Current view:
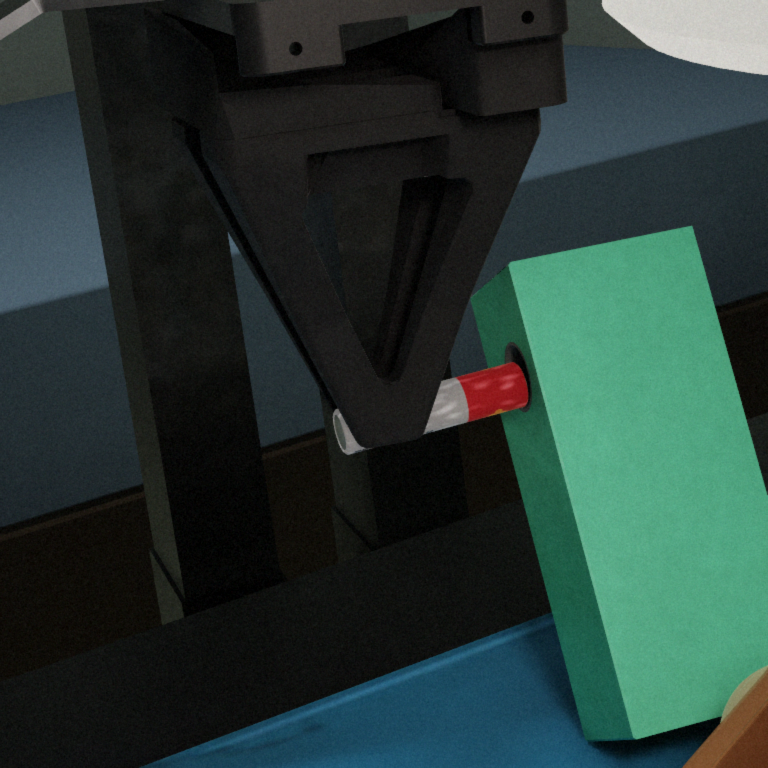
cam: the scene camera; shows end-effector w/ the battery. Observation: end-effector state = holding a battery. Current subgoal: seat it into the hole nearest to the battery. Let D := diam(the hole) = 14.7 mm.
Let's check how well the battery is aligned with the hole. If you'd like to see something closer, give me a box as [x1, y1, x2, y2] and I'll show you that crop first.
[420, 320, 580, 480]
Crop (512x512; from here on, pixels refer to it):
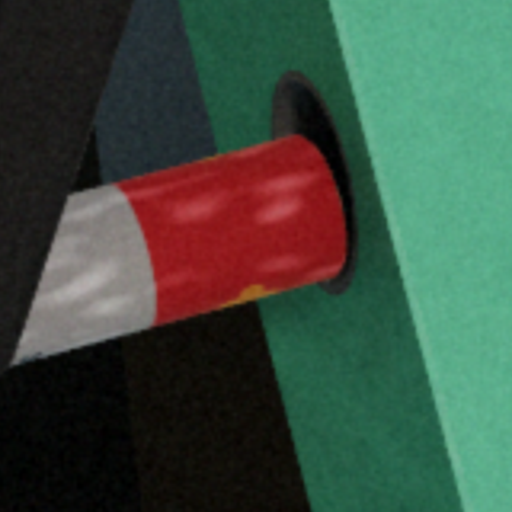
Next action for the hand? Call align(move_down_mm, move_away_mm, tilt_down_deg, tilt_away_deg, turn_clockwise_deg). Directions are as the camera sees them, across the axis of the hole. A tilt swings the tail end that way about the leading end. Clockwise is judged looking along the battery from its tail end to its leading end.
align(-1.5, 5.2, -3, -2, 0)
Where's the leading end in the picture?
(334, 200)
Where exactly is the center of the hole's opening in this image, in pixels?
(313, 183)
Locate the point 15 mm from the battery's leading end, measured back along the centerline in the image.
(135, 254)
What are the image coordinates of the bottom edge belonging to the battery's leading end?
(353, 270)
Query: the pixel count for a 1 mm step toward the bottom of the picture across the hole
14.0
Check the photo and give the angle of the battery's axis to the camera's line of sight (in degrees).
73
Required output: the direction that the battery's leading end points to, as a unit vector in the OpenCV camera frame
[0.94, -0.25, 0.23]
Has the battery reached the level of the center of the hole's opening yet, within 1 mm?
Yes
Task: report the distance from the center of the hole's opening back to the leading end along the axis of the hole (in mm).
0.5
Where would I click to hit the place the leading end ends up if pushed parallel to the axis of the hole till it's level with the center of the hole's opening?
(341, 199)
